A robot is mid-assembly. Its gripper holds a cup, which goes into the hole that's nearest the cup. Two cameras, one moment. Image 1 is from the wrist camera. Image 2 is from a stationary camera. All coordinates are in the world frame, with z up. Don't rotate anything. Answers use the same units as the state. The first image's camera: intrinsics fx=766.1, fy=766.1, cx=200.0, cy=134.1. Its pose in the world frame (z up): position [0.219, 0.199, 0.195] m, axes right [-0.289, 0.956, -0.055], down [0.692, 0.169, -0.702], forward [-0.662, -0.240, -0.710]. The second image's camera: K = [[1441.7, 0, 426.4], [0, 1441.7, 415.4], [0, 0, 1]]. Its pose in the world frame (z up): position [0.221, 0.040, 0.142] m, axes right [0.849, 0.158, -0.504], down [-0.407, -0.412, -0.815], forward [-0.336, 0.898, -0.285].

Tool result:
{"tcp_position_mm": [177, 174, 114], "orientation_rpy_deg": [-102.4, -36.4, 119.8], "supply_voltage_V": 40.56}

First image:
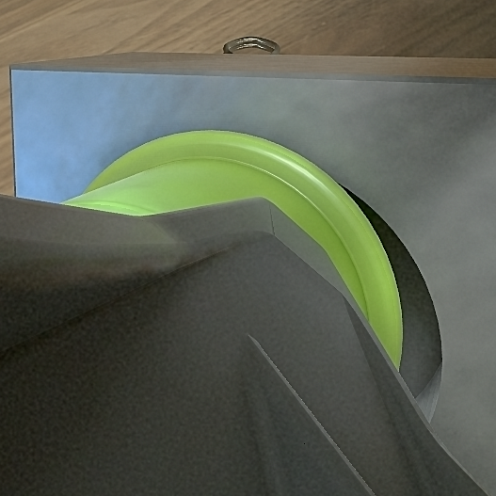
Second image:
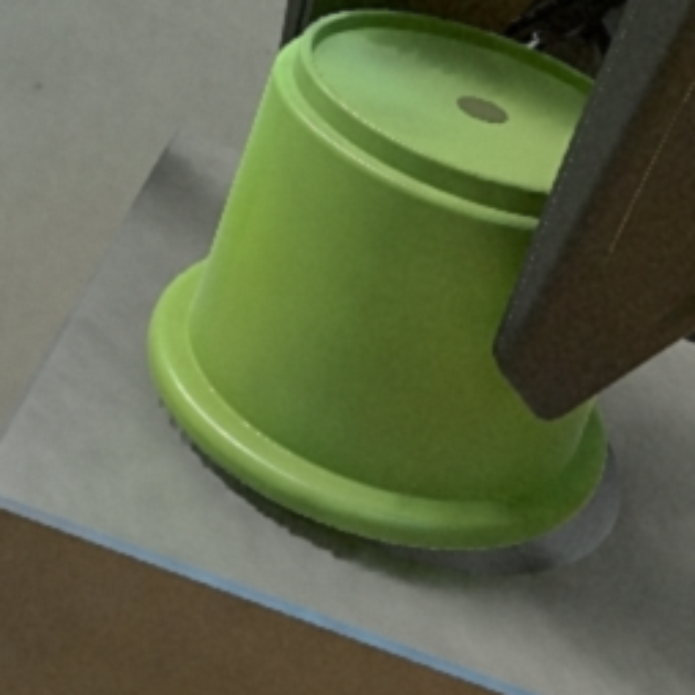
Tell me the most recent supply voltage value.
40.56 V
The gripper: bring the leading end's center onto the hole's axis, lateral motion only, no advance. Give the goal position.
[179, 178, 111]
